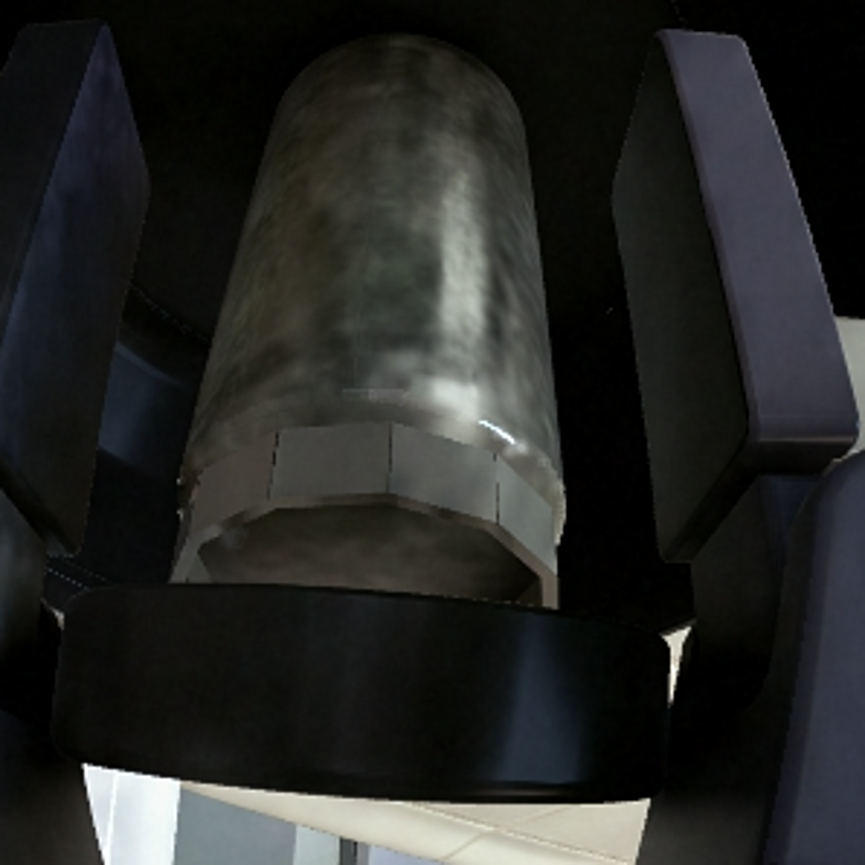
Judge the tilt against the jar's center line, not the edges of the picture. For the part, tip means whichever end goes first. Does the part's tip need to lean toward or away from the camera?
It needs to lean away from the camera.
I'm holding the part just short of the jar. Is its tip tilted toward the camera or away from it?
Toward the camera.
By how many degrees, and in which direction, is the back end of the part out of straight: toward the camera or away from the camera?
22°, away from the camera
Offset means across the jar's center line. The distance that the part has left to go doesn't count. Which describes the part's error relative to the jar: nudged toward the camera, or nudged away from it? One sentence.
It's nudged toward the camera.
